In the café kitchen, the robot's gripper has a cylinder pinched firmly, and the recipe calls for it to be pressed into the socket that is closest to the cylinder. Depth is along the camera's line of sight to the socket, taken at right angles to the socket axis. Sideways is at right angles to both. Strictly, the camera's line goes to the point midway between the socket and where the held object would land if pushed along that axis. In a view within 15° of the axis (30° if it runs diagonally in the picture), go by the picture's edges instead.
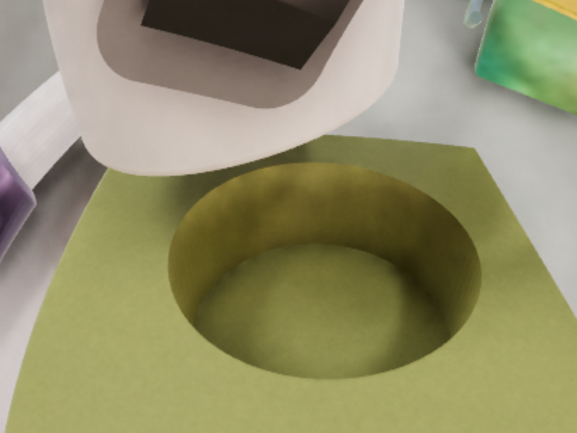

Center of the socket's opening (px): [326, 243]
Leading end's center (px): [236, 74]
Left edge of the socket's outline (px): [169, 247]
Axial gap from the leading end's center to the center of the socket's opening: 23.0 mm
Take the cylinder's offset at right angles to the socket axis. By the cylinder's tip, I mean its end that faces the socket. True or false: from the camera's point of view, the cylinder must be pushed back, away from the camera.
False
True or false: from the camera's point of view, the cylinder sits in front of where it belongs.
False
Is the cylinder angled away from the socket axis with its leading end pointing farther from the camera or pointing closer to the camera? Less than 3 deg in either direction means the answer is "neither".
Farther
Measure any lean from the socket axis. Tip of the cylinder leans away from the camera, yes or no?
Yes
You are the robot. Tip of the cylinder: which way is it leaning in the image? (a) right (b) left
a
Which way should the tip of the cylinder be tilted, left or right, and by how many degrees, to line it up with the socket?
Left, 10 degrees
